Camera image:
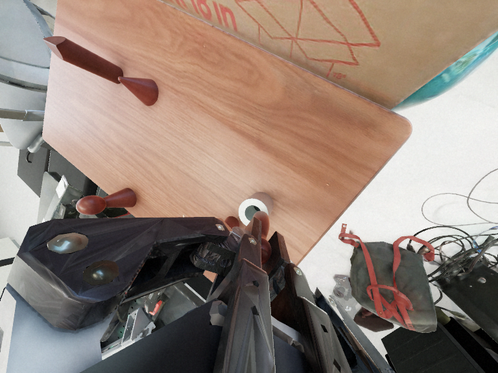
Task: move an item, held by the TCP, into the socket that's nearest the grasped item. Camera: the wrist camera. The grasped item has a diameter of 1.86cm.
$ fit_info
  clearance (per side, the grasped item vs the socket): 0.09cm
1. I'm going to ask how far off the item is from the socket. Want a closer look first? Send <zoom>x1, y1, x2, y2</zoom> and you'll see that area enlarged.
<zoom>220, 170, 320, 270</zoom>
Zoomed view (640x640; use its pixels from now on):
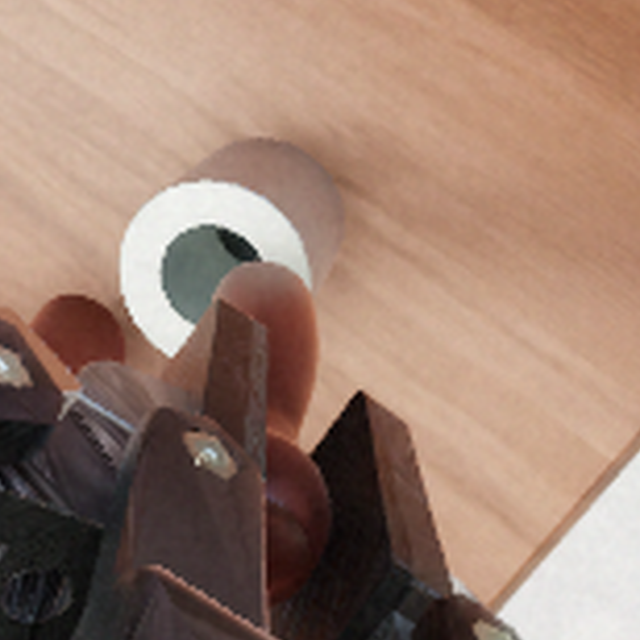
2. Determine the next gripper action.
Swing the item's rear end 11° left, pivoting on its leading end. Shift the item 10.3 mm left and 3.0 mm up in the image. Then slide it straight in.
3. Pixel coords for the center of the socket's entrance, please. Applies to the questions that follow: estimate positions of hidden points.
(212, 278)
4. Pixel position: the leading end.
(262, 307)
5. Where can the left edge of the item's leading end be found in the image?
(212, 305)
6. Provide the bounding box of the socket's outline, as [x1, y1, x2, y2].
[159, 224, 266, 331]
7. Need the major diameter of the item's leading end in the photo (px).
101
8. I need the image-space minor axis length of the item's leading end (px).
95
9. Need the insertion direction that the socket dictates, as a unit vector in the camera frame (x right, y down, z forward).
[0.29, -0.15, 0.94]
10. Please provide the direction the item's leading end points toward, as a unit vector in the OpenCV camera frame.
[0.10, -0.15, 0.98]
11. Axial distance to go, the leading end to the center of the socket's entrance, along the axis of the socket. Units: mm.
3.8 mm
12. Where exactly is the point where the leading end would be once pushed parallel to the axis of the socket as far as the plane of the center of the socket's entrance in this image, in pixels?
(267, 300)
